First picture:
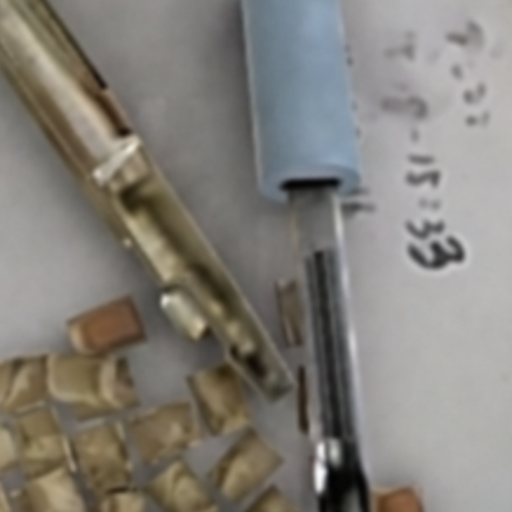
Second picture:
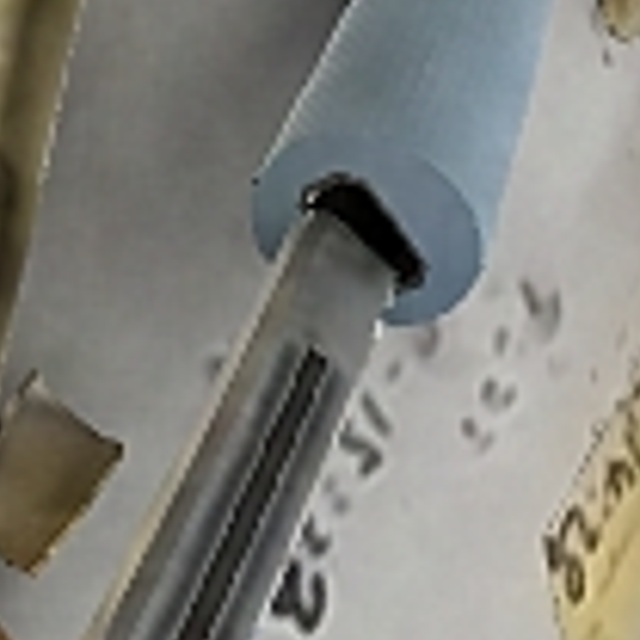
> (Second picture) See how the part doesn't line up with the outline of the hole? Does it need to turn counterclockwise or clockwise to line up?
clockwise
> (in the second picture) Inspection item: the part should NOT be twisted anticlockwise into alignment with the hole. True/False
True
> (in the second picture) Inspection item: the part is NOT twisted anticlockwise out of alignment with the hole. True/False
False
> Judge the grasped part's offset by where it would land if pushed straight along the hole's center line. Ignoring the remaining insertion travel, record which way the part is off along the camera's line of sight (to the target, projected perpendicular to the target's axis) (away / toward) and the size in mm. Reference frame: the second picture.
Away, 2.0 mm
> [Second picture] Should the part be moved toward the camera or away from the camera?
toward the camera
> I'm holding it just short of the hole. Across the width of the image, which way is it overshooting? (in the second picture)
To the left.
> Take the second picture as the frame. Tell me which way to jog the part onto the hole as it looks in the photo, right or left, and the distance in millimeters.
Right, 0.9 millimeters
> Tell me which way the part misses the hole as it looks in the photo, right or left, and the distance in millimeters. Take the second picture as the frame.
Left, 0.9 millimeters
